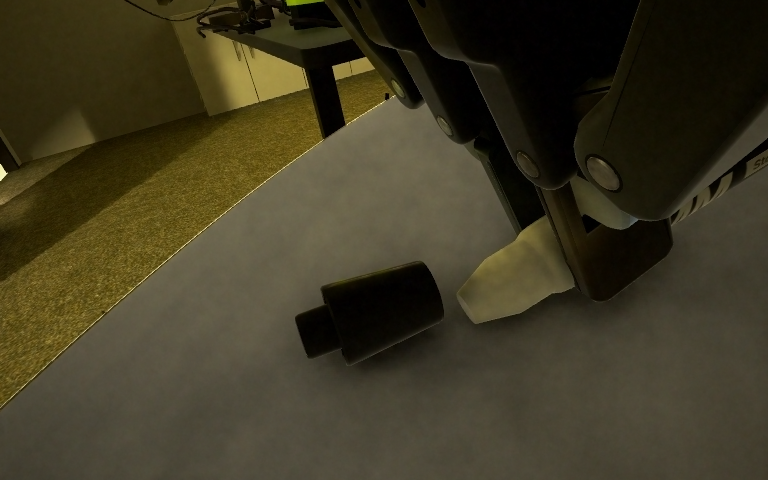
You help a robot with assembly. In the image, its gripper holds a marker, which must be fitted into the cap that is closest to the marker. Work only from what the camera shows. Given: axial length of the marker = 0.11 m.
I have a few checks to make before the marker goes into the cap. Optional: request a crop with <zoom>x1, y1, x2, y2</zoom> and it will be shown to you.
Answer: <zoom>360, 190, 590, 420</zoom>
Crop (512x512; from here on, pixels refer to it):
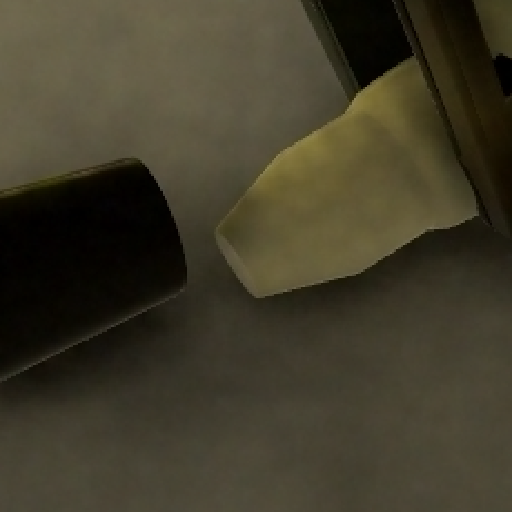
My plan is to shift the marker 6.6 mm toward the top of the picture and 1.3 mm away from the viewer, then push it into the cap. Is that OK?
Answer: No. Tilt the marker's rear end 10.8 deg toward the bottom of the picture and 8.0 deg away from the viewer, pivoting on its leading end. Then make that move, and slide it straight in.
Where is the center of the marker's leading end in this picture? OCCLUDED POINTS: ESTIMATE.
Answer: (236, 264)
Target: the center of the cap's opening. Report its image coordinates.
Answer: (152, 225)
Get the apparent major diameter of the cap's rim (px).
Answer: 141 px
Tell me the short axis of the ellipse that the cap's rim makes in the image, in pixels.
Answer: 35 px
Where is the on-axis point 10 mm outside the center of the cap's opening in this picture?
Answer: (239, 192)
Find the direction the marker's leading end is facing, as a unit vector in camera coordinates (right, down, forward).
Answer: [-0.86, 0.51, -0.09]
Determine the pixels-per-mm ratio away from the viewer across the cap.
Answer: 2.4
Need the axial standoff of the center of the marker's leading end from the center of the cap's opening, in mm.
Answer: 6.4 mm
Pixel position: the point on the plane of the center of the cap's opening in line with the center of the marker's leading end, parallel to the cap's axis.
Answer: (179, 285)
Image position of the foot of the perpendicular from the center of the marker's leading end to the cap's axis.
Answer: (208, 204)
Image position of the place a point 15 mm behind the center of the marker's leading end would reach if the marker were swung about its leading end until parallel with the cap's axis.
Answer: (364, 214)
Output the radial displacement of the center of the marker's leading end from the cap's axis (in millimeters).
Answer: 6.8 mm
